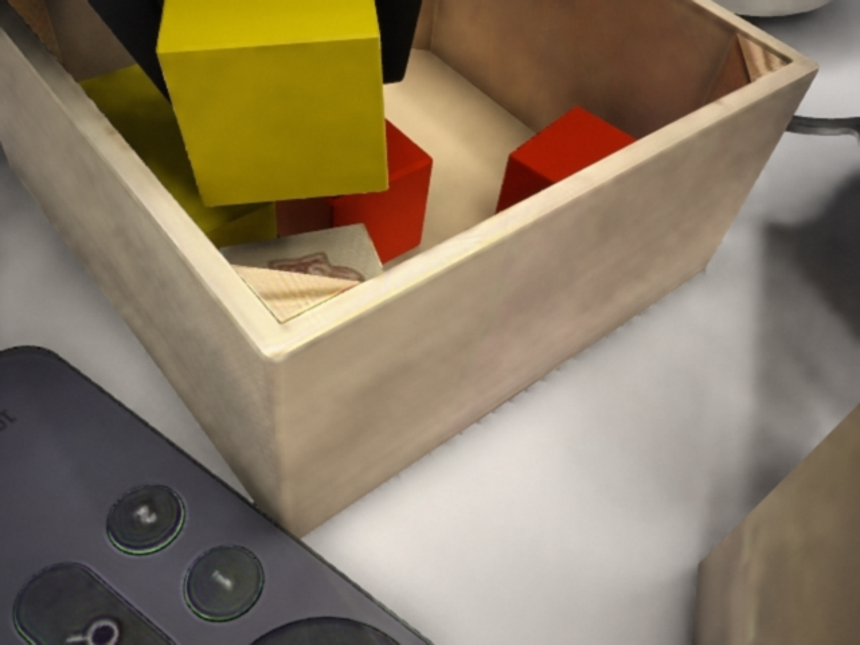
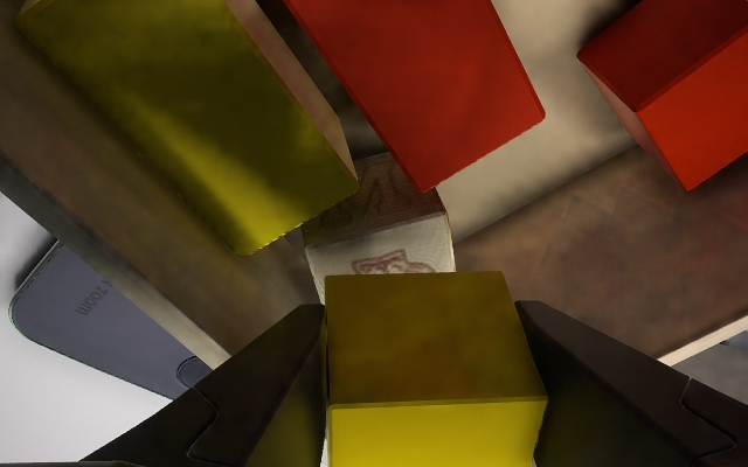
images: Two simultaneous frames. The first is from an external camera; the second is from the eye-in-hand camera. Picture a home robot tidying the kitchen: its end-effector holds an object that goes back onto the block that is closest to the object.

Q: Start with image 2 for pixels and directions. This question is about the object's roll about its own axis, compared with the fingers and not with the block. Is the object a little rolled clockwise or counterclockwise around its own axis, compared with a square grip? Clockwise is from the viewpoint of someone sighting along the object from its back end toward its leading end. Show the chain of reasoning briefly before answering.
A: Across its leading end, its midline runs from [324, 339] to [491, 334]
Square in the fingers, that would run from [324, 341] to [491, 332]
So it's rolled about 2° clockwise
Final answer: clockwise
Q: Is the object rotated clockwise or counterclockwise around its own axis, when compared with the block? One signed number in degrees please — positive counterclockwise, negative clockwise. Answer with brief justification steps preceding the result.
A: Across its leading end, its midline runs from [324, 339] to [491, 334]
Matched to the block, that would run from [327, 352] to [492, 321]
So it's rolled about 12° clockwise
Final answer: -12
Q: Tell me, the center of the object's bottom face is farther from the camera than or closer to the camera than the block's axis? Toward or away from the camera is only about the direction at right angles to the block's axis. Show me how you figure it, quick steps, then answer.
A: Image 2: leading end at [409, 336], block at [388, 283]
Image 1: leading end at [295, 143], block at [311, 286]
Let g be the gap along the axis, d the offset away from image 2's camera, and s the offset to the right in image 2
s ≈ 0.8 mm
In image 2 it looks 9.9 mm out along the axis: 0.68 g + 0.73 d = 9.9
In image 1 it looks 24.1 mm out along the axis: 0.66 g - 0.72 d + 0.22 s = 24.1
Solving: g = 25.3 mm, d = -10.0 mm
Final answer: closer
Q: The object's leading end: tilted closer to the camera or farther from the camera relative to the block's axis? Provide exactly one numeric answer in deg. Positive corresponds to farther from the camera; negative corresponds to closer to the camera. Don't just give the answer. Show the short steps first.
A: If it were straight, the object would be seen about 47° from end-on
It's seen about 45° from end-on
Its back end leans 47 - 45 = 2° closer to the camera, so its leading end points farther from the camera
Final answer: 2
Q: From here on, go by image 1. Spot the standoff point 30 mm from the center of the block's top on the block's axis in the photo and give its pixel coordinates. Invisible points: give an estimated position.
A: [308, 160]
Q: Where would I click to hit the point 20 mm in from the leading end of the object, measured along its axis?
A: [276, 33]
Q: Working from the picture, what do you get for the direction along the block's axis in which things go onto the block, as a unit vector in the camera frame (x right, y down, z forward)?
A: [-0.11, 0.62, 0.78]
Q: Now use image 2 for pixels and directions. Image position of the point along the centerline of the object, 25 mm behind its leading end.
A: [429, 458]
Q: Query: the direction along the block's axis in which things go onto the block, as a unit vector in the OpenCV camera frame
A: [-0.18, -0.60, 0.78]
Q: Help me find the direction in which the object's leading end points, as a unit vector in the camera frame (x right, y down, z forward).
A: [-0.08, -0.58, 0.81]
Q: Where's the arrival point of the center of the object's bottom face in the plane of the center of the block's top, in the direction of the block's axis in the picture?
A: [380, 246]
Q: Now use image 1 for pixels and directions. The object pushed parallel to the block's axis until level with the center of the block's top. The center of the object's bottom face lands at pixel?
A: [299, 248]
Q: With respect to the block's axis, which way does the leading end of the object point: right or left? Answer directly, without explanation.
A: right
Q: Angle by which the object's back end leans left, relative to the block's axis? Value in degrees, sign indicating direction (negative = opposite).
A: 6
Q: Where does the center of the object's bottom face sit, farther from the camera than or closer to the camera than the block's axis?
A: farther
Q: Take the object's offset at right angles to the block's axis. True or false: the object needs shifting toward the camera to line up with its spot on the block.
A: True
